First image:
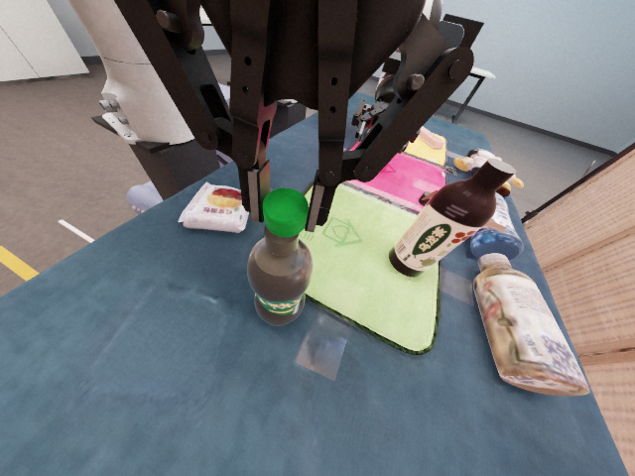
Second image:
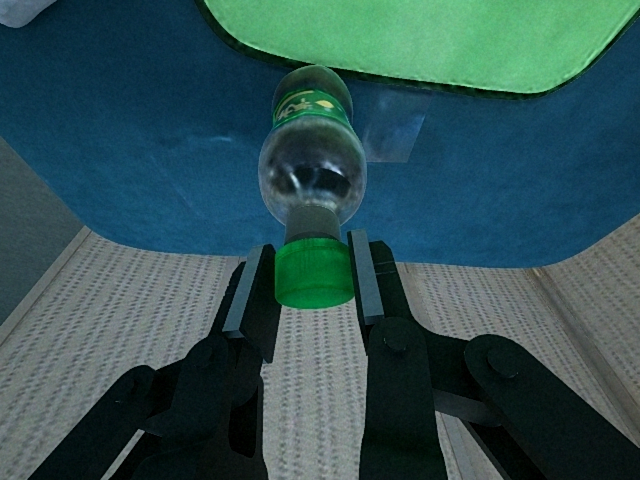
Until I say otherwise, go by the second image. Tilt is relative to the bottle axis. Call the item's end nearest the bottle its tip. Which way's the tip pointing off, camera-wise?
Toward the camera.

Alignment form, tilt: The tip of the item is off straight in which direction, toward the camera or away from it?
The tip is off straight by 10° toward the camera.

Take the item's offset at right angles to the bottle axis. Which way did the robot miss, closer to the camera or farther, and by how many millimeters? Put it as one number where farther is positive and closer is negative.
-5 mm

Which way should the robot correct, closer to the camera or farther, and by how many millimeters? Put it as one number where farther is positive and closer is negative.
+5 mm

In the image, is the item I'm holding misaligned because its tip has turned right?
No

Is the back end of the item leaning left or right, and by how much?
Right, 3°

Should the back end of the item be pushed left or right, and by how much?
Left, 3°
